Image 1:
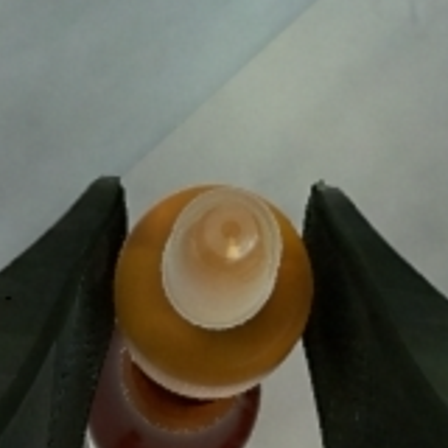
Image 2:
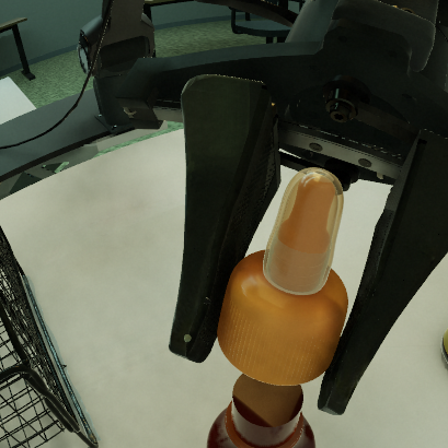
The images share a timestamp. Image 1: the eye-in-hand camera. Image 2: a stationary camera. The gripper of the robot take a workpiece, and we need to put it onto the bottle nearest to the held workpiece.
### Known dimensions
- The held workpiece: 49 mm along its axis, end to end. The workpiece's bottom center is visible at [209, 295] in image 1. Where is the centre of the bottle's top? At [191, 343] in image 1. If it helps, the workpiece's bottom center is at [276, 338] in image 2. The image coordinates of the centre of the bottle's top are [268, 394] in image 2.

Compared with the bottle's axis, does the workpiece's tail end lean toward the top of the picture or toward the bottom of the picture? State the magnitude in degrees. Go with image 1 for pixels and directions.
down, 8.1°
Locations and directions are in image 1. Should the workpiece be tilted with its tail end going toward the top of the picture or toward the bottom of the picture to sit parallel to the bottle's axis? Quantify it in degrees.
up, 8.1°
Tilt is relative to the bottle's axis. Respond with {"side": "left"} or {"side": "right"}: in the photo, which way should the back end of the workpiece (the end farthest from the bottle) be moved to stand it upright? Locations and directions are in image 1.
{"side": "right"}
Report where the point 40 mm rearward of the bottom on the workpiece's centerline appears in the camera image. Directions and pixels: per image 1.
[222, 234]
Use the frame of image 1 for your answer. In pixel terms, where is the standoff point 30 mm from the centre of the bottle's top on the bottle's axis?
[207, 300]
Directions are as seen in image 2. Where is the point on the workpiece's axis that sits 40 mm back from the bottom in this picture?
[311, 213]
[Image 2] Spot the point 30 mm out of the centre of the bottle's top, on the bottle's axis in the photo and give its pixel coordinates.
[275, 343]
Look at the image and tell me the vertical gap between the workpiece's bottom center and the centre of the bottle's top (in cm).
3.25 cm
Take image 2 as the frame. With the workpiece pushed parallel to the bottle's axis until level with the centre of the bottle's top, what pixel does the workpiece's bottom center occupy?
[268, 395]
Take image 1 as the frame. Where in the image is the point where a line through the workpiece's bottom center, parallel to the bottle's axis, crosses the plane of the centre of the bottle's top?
[191, 343]
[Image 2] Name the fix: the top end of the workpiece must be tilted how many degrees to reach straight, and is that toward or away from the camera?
7.3 degrees toward the camera
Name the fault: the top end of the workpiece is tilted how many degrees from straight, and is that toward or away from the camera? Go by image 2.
7.3 degrees away from the camera
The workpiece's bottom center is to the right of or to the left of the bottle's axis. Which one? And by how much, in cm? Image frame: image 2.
0.00 cm
